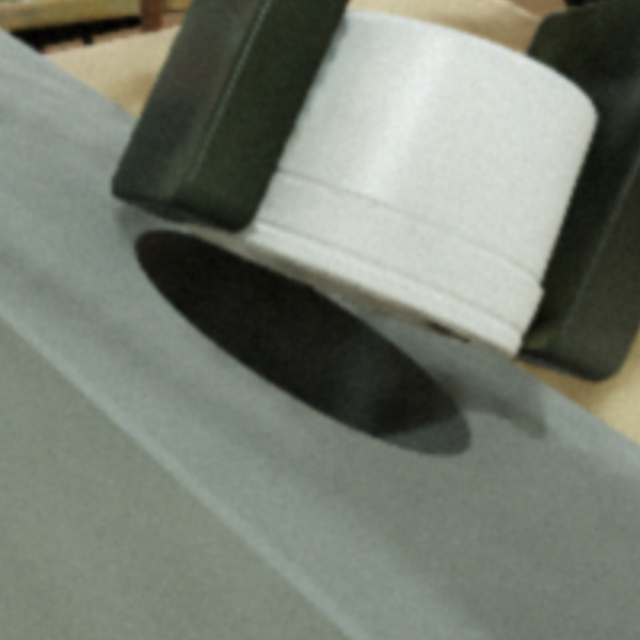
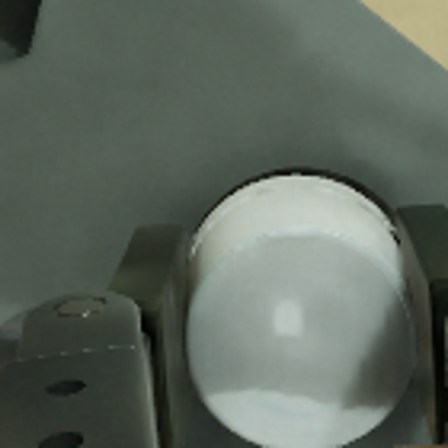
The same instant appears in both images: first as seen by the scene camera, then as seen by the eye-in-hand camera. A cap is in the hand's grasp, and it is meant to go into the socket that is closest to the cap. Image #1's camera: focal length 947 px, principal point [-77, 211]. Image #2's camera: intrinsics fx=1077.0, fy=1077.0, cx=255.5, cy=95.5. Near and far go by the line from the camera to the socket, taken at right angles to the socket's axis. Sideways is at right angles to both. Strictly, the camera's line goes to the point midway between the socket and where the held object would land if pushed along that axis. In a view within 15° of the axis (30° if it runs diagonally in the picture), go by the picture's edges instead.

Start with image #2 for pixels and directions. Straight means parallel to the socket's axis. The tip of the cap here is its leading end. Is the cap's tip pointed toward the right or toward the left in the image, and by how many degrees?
Toward the left, 1.9°

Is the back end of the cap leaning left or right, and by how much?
Right, 1.9°

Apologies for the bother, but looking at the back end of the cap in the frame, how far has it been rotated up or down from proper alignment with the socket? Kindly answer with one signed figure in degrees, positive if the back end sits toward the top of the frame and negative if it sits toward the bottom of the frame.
-18.8°

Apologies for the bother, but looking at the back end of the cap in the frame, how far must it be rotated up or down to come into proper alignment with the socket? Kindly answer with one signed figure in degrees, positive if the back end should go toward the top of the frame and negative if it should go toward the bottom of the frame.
+18.8°

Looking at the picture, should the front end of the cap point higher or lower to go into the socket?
lower
